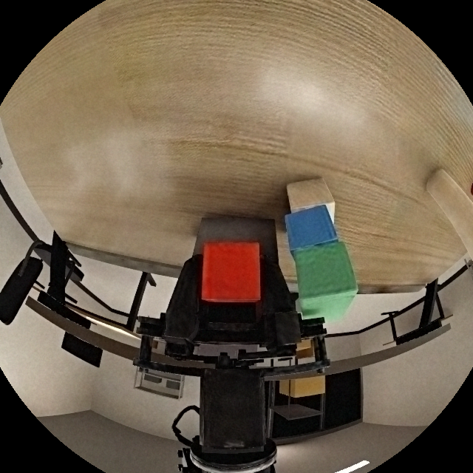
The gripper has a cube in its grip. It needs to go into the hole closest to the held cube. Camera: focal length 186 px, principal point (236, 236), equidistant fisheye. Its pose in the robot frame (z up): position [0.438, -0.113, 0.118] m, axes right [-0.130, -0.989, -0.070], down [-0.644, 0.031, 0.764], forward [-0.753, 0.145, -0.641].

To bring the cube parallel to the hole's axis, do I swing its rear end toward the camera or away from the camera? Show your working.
Leading end at (231, 279)
20 mm back along its center line: (230, 273)
If it were straight, that would be at (230, 263)
The difference has a component of 9.6 px toward the camera
At about 1.57 px/mm, that's 9.6 / 1.57 = 6.1 mm
Its rear end leans asin(6.1 / 20) = 18° that way, so its leading end points away from the camera
=> Away

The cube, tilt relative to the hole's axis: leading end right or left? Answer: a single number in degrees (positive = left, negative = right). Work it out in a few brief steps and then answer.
Leading end at (231, 279)
20 mm back along its center line: (230, 273)
If it were straight, that would be at (230, 263)
The difference has a component of 1.8 px left
At about 1.83 px/mm, that's 1.8 / 1.83 = 1.0 mm
Its rear end leans asin(1.0 / 20) = 3° that way, so its leading end points right
=> -3

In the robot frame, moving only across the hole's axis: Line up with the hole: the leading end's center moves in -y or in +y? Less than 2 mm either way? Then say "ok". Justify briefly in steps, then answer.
Move right ≈ -7.6 mm, along [-0.09, -0.96, -0.25]
Move away from the camera ≈ 0.8 mm, along [0.02, 0.25, -0.97]
y: -7.6 × -0.96 + 0.8 × 0.25 = 7.5 mm
=> +y

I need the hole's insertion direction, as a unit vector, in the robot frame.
[-1.00, 0.10, 0.00]

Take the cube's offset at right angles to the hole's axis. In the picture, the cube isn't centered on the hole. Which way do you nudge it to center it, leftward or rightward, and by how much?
Leftward, 7.6 mm

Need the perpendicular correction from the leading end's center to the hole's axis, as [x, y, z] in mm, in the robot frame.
[0.7, 7.5, 1.2]

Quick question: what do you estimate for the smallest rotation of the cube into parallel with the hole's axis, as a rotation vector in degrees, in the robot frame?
[2, 18, 2]

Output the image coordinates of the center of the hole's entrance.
(221, 285)

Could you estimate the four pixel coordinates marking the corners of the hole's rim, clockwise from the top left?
(200, 262), (247, 264), (245, 310), (192, 306)

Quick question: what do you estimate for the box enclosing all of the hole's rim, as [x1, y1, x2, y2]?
[192, 262, 247, 310]

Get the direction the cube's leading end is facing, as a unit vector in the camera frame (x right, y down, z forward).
[0.02, 0.38, 0.93]

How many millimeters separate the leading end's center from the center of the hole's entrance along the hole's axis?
7.1 mm

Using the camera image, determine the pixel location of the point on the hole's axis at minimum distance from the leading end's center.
(220, 280)

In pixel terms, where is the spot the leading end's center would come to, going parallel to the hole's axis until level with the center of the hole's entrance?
(232, 284)

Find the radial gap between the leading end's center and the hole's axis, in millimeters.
7.6
